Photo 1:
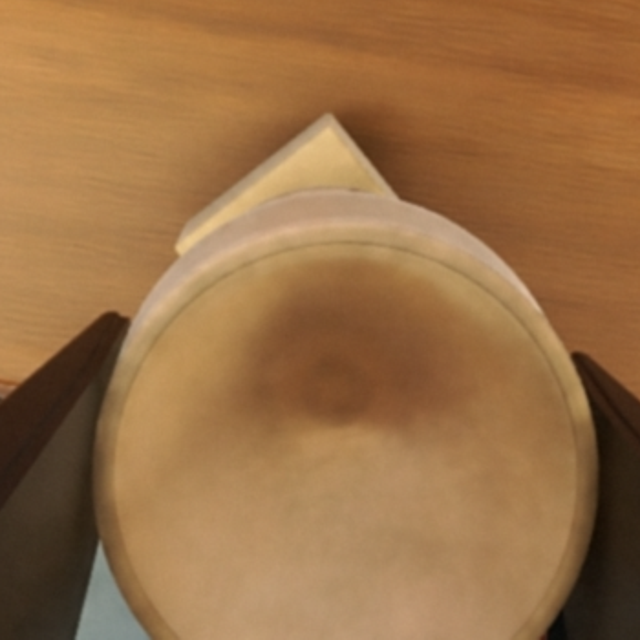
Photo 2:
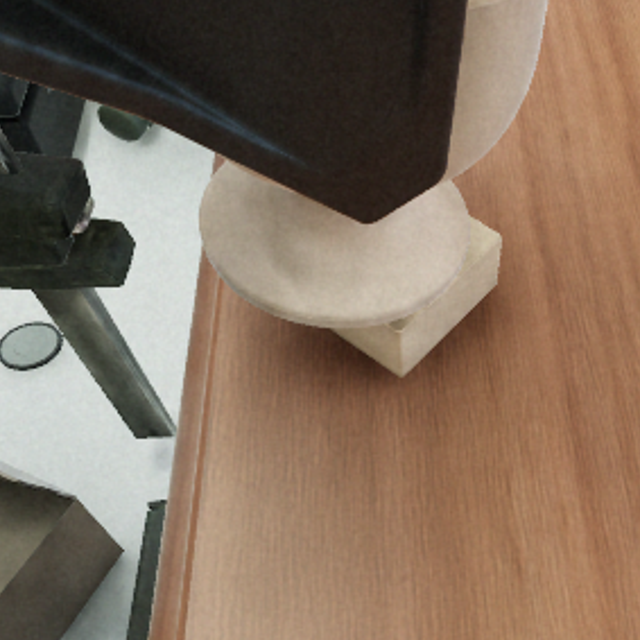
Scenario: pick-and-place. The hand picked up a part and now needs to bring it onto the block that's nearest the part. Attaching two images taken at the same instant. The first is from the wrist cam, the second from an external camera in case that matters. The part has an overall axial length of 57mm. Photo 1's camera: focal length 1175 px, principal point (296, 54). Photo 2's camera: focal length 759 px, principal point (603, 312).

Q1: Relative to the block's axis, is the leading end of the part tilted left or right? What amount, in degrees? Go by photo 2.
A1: Left, 5.2 degrees

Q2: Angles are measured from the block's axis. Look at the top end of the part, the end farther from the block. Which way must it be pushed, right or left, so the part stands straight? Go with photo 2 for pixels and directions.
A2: Left

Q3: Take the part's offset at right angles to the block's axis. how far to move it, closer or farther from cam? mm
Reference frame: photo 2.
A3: farther, 3.3 mm

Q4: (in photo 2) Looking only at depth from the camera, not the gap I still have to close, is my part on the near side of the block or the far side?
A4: It's on the near side.

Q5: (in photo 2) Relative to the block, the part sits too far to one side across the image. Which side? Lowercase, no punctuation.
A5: left
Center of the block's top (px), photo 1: (312, 263)
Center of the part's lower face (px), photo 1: (329, 333)
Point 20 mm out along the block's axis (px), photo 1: (310, 304)
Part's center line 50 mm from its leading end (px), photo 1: (342, 454)
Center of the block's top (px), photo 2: (390, 239)
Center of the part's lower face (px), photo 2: (341, 229)
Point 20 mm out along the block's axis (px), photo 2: (386, 155)
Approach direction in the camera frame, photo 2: [-0.19, 0.59, 0.79]
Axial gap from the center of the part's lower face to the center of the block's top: 6.7 mm
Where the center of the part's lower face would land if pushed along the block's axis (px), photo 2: (344, 255)
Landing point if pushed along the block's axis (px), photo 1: (328, 318)

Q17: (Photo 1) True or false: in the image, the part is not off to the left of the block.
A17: True

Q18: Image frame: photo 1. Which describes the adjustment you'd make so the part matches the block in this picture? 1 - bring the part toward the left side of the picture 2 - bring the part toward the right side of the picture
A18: 1
